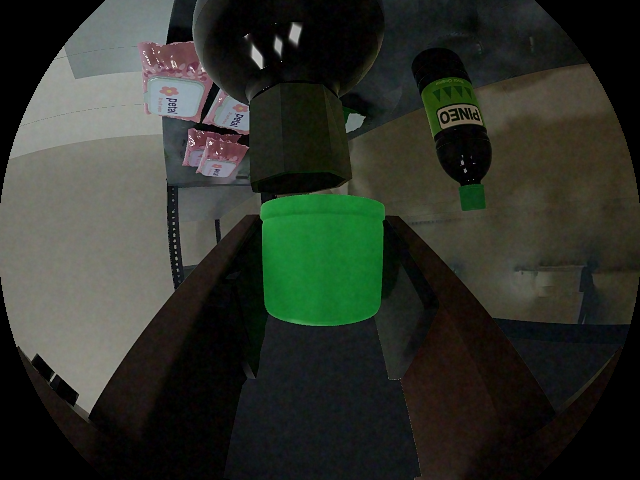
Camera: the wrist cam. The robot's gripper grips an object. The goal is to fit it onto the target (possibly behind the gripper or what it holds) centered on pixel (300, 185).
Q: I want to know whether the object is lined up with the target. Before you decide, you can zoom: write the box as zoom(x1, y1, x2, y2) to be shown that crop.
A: zoom(220, 120, 460, 360)
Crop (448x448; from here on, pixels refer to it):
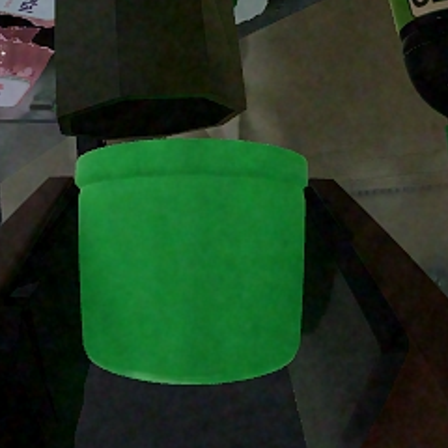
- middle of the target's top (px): (150, 121)

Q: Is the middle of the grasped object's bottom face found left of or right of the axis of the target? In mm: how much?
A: 4.8 mm right
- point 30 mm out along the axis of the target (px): (173, 349)
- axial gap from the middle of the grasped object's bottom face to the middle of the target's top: 5.9 mm

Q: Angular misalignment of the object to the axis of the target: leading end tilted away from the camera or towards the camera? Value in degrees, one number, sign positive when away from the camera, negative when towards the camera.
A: 4
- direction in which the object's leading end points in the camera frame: [0.00, -1.00, 0.03]

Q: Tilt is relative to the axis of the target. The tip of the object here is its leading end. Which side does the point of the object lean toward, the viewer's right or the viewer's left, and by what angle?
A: The viewer's right, 6°

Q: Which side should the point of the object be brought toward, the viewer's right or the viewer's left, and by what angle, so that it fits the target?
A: The viewer's left, 6°
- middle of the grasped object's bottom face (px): (191, 164)

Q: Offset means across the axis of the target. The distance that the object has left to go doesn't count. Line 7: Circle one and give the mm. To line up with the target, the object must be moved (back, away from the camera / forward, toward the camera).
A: Forward, toward the camera, 2.2 mm

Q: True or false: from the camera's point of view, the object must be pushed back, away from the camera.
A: False
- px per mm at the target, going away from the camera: 1.7
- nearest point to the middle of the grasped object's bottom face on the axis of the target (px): (154, 166)
